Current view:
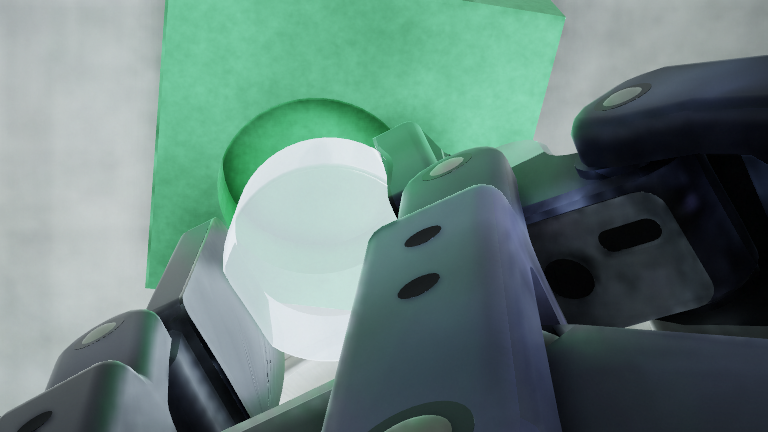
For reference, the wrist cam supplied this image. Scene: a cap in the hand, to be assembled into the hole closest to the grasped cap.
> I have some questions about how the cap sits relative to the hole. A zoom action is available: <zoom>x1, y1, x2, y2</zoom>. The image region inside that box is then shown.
<zoom>90, 0, 480, 390</zoom>
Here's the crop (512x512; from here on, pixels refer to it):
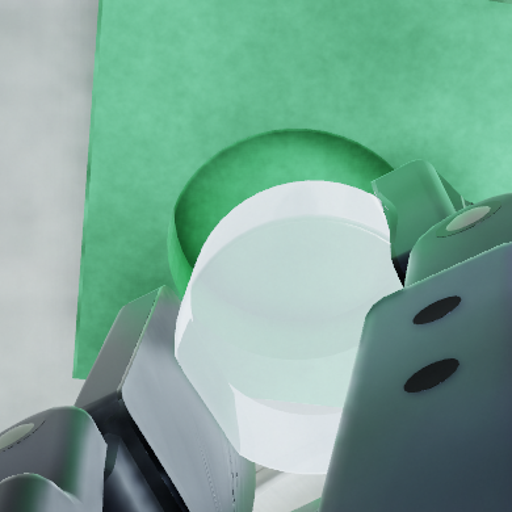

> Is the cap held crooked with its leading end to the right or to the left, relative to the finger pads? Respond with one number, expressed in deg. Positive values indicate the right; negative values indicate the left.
0

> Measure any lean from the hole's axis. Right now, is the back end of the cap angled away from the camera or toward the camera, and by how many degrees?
Toward the camera, 11 degrees

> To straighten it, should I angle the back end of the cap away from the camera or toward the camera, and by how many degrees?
Away from the camera, 11 degrees

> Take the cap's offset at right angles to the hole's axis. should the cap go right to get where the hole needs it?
no

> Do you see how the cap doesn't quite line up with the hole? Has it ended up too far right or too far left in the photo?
It's ended up too far right.

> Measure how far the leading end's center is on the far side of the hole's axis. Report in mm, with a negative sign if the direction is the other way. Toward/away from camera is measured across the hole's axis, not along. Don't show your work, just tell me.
0

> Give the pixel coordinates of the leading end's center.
(314, 301)

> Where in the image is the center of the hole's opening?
(297, 249)

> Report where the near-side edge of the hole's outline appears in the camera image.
(293, 128)

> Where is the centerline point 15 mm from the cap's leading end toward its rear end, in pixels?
(314, 341)

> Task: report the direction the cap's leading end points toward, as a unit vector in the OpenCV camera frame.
[-0.06, -0.28, 0.96]

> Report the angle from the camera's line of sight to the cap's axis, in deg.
17°

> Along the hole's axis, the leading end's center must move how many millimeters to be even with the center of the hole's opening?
15 mm

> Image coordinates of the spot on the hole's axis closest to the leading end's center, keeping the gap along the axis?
(298, 303)

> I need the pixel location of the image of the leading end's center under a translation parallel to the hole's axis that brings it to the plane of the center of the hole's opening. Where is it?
(312, 248)
